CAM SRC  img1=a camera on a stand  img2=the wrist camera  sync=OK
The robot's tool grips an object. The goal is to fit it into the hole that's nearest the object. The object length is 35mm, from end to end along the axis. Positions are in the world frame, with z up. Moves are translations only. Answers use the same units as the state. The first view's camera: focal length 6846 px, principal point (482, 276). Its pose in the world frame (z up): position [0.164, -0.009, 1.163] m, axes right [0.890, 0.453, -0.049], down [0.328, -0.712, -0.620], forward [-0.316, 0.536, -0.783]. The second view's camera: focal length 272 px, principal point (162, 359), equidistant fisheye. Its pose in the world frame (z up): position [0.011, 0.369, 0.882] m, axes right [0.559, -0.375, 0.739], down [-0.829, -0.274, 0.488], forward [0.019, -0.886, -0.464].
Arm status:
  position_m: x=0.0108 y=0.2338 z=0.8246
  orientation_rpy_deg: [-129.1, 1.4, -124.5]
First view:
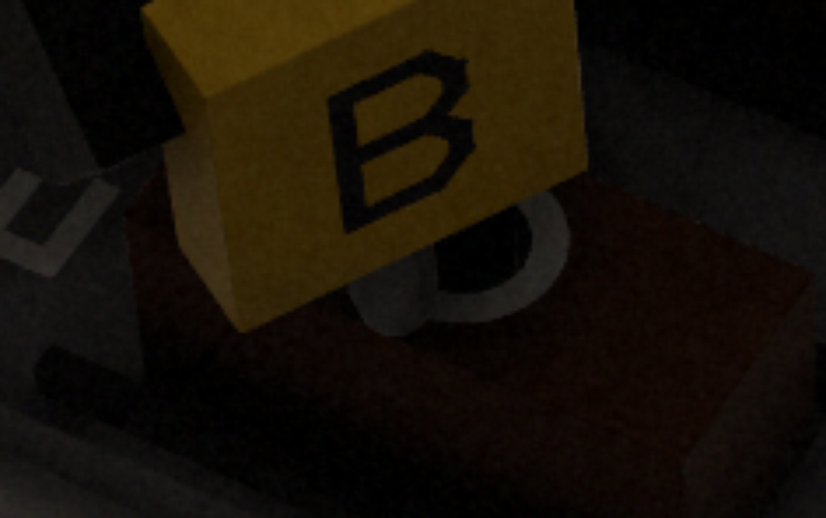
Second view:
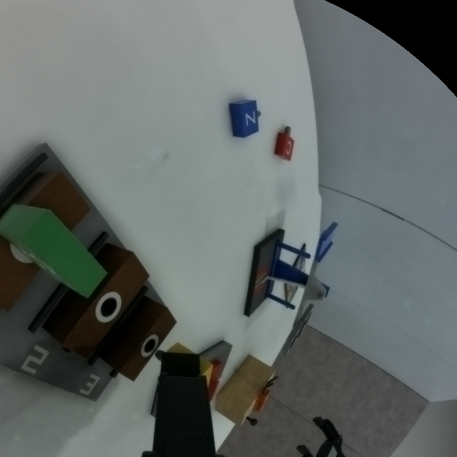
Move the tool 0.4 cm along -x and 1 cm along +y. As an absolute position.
x=0.0068 y=0.2438 z=0.8246
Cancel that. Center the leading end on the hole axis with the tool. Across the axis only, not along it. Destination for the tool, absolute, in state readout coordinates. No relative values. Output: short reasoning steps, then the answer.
Now at x=0.0108 y=0.2338 z=0.8246
Move by x=0.0007 y=0.0084 z=0.0000
x: 0.0108 + 0.0007 = 0.0115
y: 0.2338 + 0.0084 = 0.2422
z: 0.8246 + 0.0000 = 0.8246
=> x=0.0115 y=0.2422 z=0.8246
